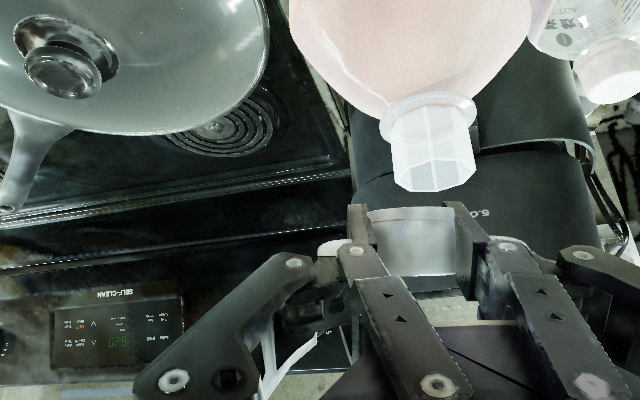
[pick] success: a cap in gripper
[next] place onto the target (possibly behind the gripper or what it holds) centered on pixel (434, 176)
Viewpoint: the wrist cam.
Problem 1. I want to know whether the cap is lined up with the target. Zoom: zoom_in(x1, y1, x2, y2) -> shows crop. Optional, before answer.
zoom_in(260, 90, 480, 310)
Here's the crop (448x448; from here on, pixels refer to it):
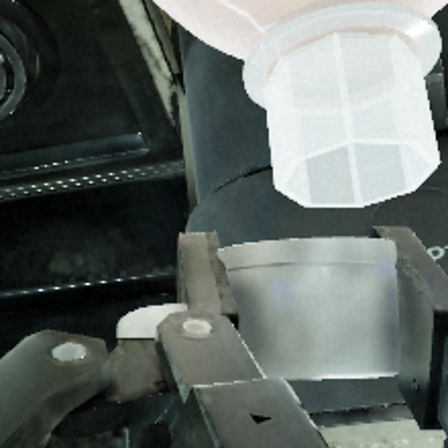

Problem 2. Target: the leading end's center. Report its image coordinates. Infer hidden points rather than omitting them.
(303, 246)

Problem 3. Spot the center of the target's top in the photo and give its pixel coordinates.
(354, 177)

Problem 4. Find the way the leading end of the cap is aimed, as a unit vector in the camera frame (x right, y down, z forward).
[-0.03, -0.99, 0.16]

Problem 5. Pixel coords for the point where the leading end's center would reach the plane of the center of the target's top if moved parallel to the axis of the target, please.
(299, 220)

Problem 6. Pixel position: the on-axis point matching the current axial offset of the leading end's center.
(359, 206)

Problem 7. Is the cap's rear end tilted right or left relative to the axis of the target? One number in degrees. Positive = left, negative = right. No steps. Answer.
4

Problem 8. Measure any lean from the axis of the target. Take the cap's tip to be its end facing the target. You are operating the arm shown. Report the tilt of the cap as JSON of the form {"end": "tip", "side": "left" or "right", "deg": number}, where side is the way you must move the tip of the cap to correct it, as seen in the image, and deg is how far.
{"end": "tip", "side": "left", "deg": 4}

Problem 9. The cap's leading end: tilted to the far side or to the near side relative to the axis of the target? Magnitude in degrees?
14° to the near side

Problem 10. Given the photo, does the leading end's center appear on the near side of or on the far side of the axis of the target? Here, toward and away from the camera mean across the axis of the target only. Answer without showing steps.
far side

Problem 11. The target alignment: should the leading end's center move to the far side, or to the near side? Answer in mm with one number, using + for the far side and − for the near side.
-14.5
